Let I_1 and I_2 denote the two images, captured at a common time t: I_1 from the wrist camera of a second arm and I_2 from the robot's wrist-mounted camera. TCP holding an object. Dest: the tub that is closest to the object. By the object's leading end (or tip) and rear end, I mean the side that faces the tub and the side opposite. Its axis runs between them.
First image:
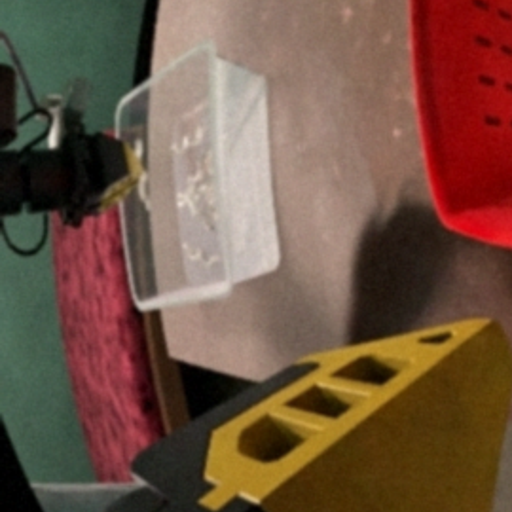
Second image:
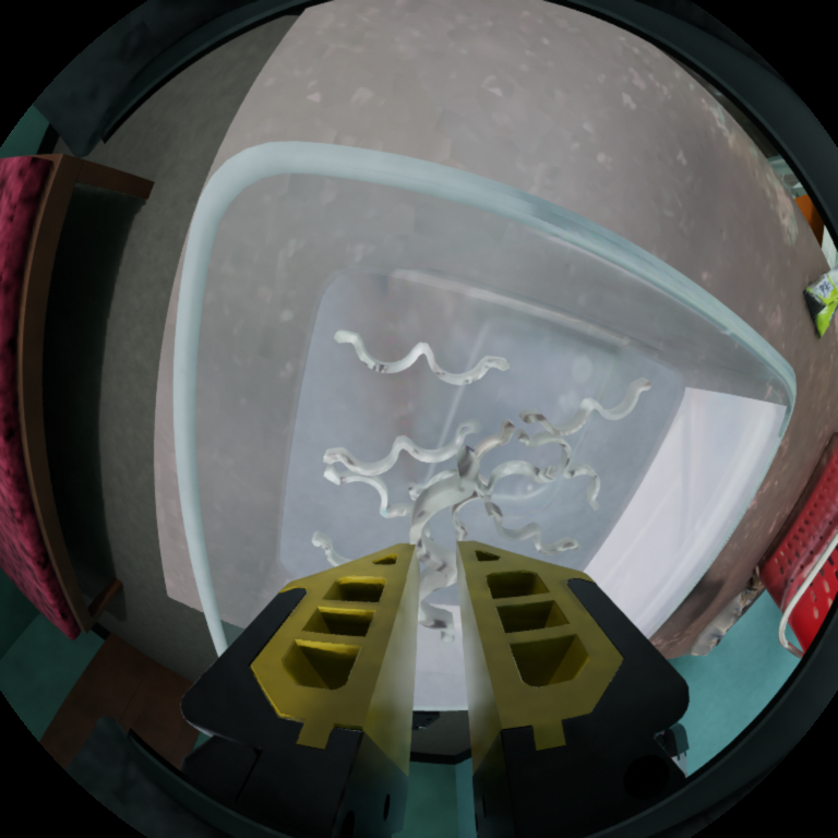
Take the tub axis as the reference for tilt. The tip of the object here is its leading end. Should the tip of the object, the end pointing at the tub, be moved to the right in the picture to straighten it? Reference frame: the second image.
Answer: No
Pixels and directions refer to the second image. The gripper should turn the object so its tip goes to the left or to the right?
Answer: So the tip goes to the left.
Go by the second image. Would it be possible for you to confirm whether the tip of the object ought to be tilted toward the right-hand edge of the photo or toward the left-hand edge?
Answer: It ought to be tilted toward the left-hand edge.
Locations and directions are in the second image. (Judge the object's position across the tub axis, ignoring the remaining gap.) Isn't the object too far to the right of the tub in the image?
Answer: No
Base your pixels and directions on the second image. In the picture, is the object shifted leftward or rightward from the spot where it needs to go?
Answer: It's shifted leftward.
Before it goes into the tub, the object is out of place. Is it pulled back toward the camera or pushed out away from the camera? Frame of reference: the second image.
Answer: Pulled back
